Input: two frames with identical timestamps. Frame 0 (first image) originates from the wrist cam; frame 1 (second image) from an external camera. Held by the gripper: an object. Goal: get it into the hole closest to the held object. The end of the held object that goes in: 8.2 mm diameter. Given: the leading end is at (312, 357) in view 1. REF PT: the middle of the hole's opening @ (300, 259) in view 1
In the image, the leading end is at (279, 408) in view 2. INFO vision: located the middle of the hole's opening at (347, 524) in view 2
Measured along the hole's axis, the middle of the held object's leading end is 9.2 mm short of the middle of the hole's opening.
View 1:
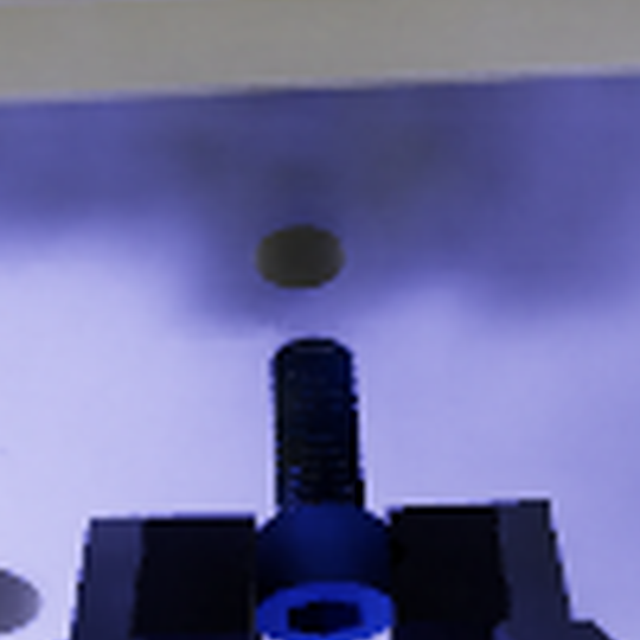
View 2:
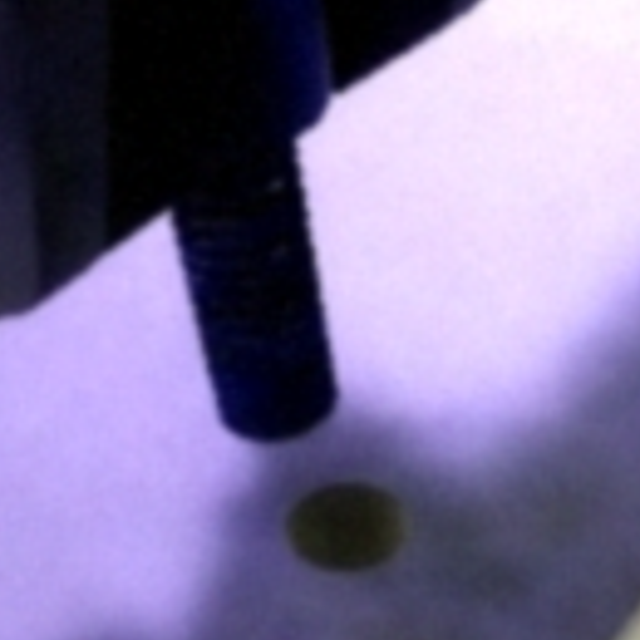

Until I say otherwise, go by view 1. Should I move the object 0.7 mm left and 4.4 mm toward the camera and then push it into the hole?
Not yet. Swing the object's rear end 4° toward the camera, pivoting on its leading end. Then make that move, and push it straight in.
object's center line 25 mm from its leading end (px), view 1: (322, 587)
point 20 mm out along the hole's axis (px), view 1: (308, 418)
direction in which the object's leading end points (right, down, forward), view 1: [-0.07, -0.81, 0.58]
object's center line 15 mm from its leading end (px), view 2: (236, 198)
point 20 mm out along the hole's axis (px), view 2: (323, 284)
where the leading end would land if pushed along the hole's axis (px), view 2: (294, 508)
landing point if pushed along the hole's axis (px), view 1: (308, 288)
